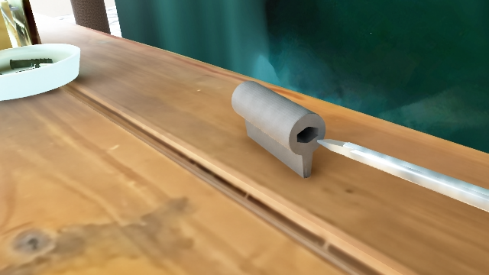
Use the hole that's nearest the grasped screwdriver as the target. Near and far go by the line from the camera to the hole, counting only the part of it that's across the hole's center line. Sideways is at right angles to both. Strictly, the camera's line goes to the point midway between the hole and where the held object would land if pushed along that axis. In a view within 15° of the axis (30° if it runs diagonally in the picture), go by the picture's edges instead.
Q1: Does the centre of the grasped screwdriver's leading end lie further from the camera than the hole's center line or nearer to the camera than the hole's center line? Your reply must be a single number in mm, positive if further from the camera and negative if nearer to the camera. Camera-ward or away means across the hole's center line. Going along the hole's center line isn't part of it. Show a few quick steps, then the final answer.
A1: Leading end at (323, 140), hole at (307, 134)
Gap along the axis ≈ 0.3 mm
Pushed straight in, it lands at (323, 140)
Its miss has a component of 15.9 px further from the camera
Scale that way ≈ 1.65 px/mm
Offset = 15.9 / 1.65 = 9.6 mm
Final answer: 9.6

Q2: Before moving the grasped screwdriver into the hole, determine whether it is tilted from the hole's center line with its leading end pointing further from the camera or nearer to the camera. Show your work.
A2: Leading end at (323, 140)
50 mm back along its center line: (412, 172)
If it were straight, that would be at (411, 193)
The difference has a component of 8.9 px nearer to the camera
At about 1.67 px/mm, that's 8.9 / 1.67 = 5.3 mm
Its back end leans asin(5.3 / 50) = 6° that way, so its leading end points further from the camera
Final answer: Further

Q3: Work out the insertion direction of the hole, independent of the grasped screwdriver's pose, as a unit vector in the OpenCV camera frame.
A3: [-0.47, -0.36, 0.81]

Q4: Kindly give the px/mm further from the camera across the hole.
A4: 1.7

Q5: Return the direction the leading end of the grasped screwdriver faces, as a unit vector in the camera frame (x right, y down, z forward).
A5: [-0.44, -0.22, 0.87]
